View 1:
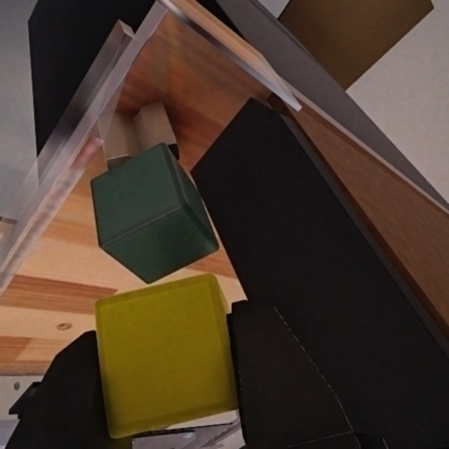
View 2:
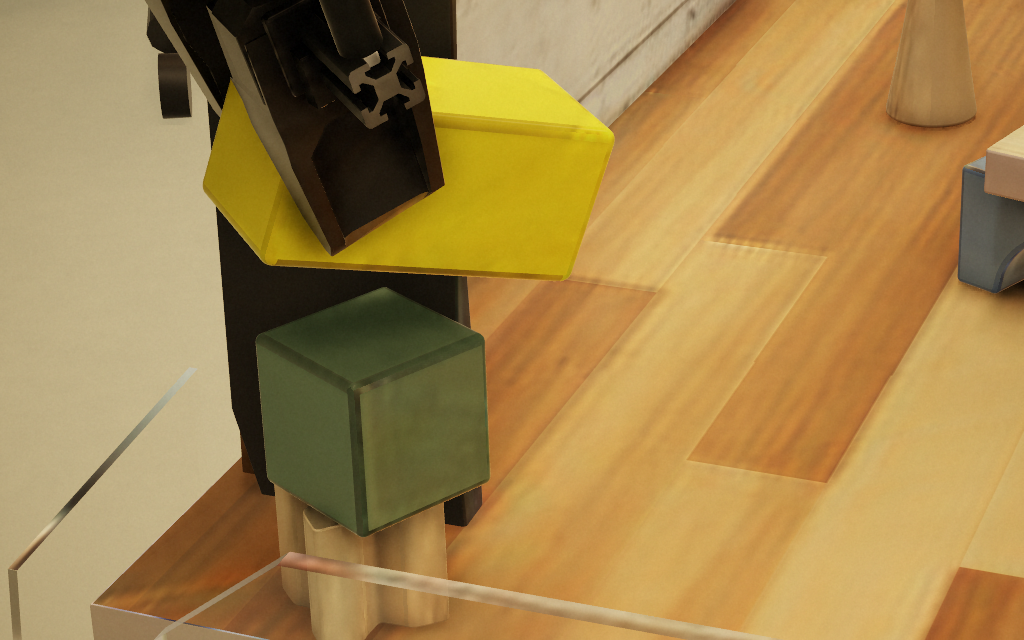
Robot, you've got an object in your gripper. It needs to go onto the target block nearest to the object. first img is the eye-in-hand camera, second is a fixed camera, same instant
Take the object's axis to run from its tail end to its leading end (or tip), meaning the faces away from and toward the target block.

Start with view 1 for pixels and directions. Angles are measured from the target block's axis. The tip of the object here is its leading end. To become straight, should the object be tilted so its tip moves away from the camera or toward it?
It should be tilted so its tip moves away from the camera.

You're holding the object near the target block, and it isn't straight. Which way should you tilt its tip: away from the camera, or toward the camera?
away

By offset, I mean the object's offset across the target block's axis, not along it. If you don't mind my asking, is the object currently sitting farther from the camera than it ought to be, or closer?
farther

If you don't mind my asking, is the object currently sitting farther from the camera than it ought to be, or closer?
farther

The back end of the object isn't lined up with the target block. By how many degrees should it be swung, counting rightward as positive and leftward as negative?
+4.7°
